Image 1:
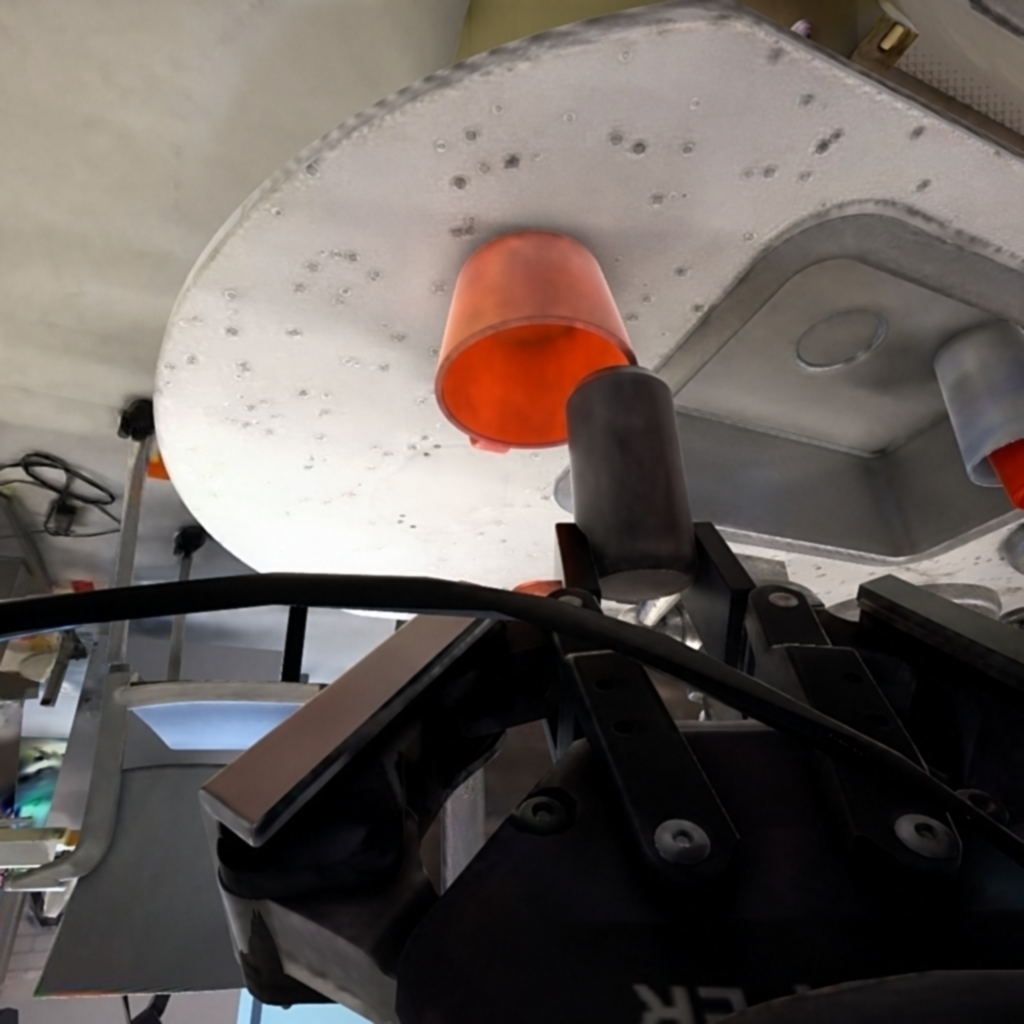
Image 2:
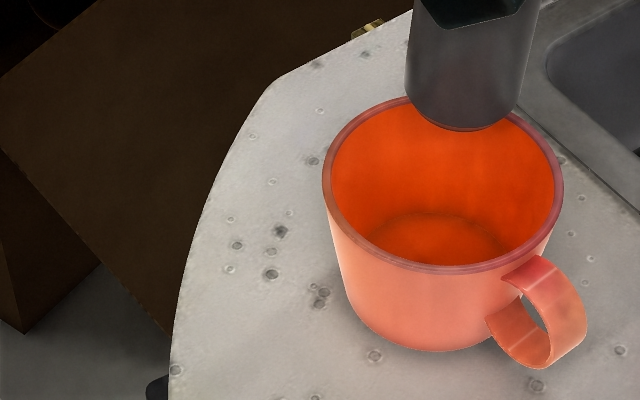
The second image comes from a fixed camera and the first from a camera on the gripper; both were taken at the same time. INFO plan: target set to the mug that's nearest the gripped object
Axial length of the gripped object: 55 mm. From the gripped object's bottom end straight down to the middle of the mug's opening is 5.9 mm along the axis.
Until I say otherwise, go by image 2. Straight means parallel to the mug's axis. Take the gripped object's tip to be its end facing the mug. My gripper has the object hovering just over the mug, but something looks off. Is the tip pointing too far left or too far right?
Too far left.
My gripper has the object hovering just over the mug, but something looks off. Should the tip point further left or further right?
Further right.
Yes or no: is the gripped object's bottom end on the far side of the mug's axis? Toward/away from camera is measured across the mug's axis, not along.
yes
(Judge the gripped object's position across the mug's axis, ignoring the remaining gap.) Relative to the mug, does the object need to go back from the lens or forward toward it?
Forward toward the lens, 22 mm.
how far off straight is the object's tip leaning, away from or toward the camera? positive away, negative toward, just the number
+2°
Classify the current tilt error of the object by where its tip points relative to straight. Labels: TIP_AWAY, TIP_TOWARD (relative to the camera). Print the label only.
TIP_AWAY
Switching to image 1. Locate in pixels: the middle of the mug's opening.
(537,392)
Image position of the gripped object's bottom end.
(616,391)
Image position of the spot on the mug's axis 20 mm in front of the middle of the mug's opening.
(541,452)
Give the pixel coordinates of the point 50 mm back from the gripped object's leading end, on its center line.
(637,567)
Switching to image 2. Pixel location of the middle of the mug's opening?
(442,177)
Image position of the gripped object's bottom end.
(459,95)
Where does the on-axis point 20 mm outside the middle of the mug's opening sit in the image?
(448,118)
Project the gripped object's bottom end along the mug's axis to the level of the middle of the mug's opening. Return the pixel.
(457,112)
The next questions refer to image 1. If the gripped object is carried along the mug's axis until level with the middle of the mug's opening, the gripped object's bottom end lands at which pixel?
(614,374)
